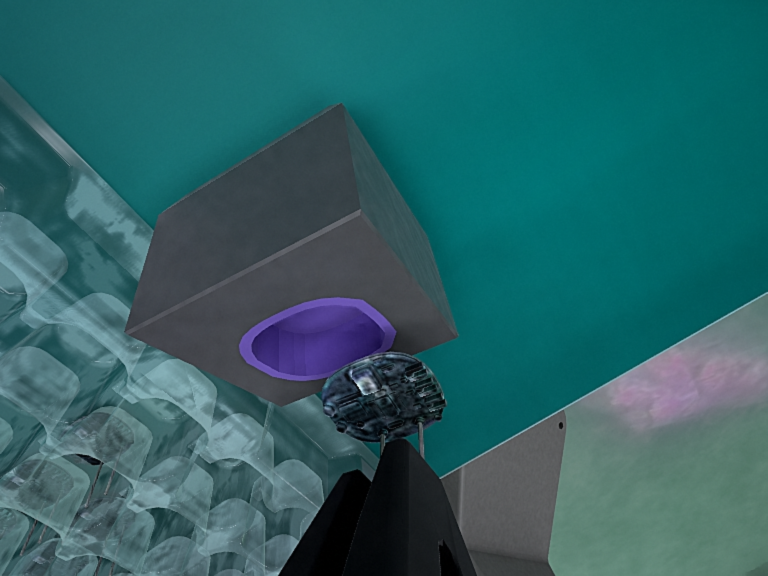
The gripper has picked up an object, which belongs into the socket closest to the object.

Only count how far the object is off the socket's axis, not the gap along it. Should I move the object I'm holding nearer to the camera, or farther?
I should move it farther.
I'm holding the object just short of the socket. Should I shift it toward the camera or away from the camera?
I should shift it away from the camera.
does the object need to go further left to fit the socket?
yes
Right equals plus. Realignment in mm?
-12.0 mm
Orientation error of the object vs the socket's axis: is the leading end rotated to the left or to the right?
right
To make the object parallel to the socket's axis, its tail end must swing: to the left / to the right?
right
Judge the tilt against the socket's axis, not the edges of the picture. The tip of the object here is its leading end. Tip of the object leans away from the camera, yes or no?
Yes
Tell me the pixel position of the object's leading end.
(382, 398)
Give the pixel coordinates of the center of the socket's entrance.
(319, 343)
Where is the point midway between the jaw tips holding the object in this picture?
(391, 474)
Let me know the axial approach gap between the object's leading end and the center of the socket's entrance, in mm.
15.3 mm
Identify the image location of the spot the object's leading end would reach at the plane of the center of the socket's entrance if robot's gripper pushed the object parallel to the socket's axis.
(372, 334)
